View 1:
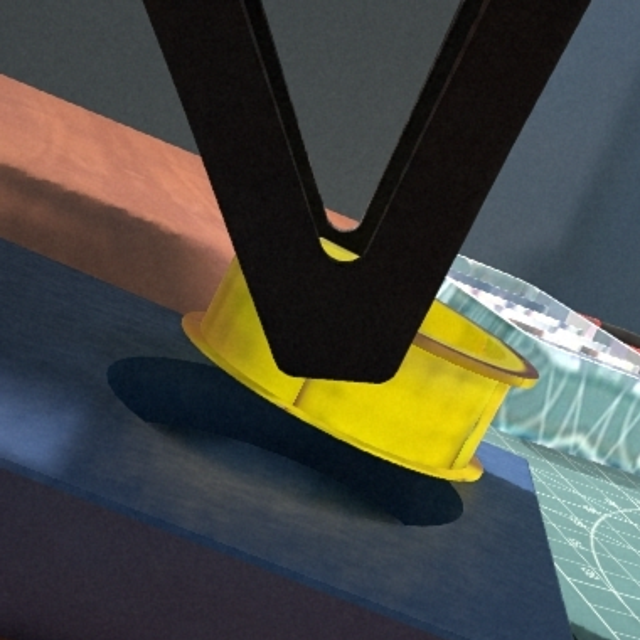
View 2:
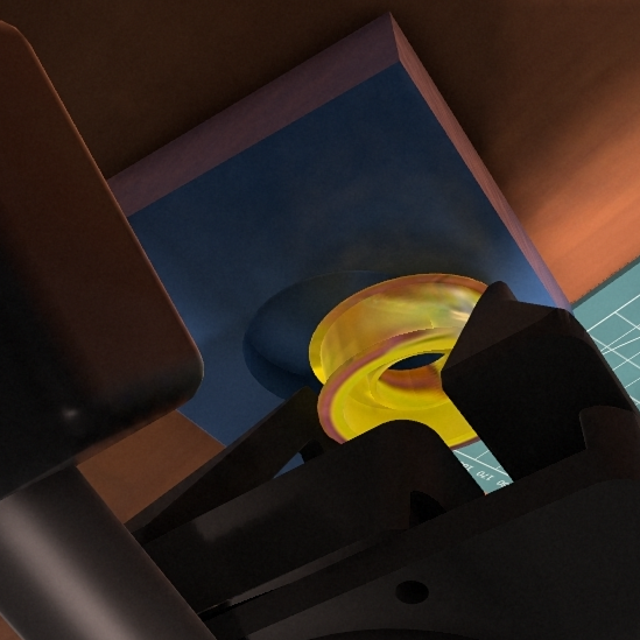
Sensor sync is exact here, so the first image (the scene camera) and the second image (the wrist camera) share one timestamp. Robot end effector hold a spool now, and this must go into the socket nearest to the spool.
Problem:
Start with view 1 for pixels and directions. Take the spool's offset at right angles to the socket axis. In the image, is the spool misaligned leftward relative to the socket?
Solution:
No

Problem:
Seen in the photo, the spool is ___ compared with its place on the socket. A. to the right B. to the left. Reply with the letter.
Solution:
A

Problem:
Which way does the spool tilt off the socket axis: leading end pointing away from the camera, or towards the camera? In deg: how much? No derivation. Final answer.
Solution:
1.1° towards

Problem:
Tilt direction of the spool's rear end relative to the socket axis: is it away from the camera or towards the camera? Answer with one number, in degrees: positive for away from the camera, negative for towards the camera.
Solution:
1.1

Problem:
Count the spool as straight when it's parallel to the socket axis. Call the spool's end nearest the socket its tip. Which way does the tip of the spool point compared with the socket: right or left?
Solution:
Left

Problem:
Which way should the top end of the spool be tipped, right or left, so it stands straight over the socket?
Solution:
It should be tipped left.

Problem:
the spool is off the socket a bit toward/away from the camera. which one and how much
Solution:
away, 15 mm

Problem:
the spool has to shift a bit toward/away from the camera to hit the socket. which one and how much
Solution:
toward, 15 mm
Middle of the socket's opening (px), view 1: (292, 437)
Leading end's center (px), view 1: (337, 395)
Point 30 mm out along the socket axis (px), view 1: (375, 232)
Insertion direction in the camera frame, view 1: [-0.41, 0.87, 0.26]
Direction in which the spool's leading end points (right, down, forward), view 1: [-0.49, 0.84, 0.22]
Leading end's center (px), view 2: (411, 343)
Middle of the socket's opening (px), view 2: (348, 346)
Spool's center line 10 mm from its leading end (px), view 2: (419, 377)
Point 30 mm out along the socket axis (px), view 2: (360, 447)
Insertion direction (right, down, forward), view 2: [-0.09, -0.77, 0.63]
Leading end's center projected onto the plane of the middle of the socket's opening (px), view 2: (409, 329)
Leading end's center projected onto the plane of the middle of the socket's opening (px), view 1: (326, 422)
